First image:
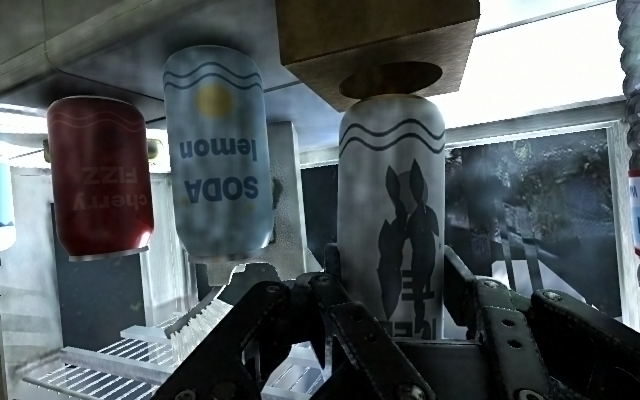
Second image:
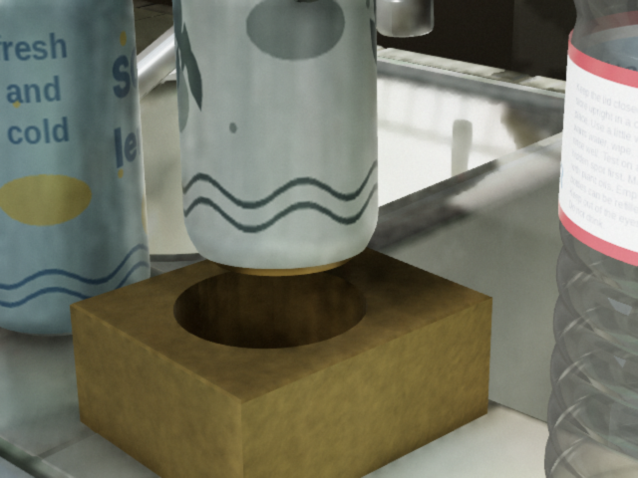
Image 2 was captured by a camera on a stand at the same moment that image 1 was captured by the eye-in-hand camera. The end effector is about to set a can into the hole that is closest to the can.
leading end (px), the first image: (390, 107)
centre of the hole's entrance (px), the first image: (388, 83)
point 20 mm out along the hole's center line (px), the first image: (392, 122)
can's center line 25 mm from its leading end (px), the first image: (389, 157)
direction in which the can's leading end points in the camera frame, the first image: [0.02, -1.00, 0.03]
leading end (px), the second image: (282, 255)
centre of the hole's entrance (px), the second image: (270, 305)
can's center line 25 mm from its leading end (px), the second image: (279, 163)
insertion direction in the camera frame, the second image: [0.01, 0.93, 0.37]
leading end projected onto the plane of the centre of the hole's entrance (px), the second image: (283, 300)
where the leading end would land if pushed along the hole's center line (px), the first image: (388, 80)
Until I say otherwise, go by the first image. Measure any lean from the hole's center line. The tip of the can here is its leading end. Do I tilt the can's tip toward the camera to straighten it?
Yes.
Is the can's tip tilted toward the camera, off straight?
No.
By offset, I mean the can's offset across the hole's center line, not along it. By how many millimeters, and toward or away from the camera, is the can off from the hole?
4.3 mm toward the camera.
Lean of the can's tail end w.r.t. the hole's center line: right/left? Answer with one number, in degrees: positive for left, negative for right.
6
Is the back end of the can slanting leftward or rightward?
It slants leftward.
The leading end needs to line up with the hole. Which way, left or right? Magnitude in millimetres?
0.0 mm
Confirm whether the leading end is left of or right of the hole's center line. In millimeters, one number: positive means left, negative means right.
0.0
